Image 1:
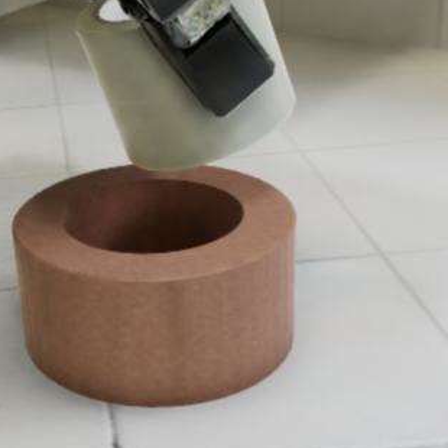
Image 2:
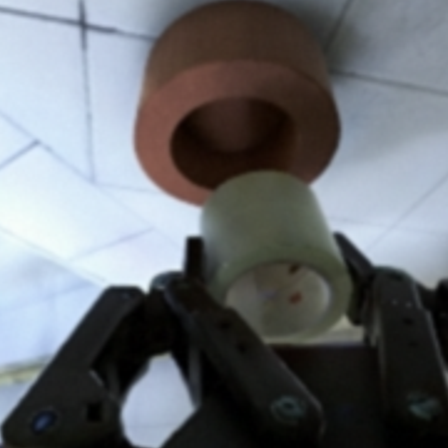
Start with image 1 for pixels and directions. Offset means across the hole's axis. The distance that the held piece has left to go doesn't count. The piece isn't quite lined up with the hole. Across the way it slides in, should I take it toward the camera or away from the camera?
toward
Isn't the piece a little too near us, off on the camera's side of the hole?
No
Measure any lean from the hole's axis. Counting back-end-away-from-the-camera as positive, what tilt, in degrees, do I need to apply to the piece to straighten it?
4 degrees
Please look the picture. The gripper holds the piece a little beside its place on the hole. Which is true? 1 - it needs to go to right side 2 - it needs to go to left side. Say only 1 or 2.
2
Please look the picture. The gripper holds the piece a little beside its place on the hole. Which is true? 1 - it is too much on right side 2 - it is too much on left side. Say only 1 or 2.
1
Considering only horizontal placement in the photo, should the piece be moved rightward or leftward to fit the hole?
It should be moved leftward.
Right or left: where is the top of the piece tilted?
left
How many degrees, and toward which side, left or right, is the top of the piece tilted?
17 degrees, left
